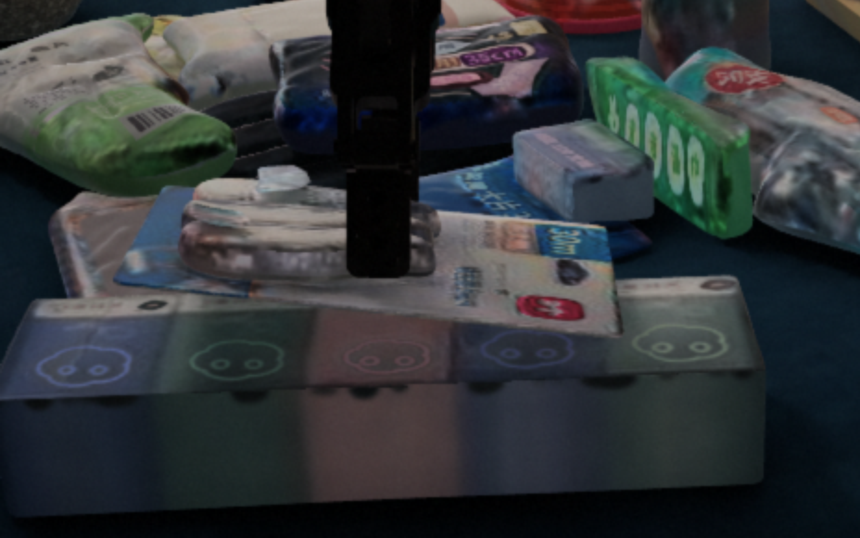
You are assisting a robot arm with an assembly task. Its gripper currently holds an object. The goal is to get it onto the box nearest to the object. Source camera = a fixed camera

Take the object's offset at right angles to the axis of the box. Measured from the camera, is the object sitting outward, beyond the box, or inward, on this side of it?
Outward

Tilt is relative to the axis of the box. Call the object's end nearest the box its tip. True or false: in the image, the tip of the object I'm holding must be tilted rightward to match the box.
True

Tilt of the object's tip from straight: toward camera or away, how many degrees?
Toward, 9°

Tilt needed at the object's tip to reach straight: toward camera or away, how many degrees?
Away, 9°
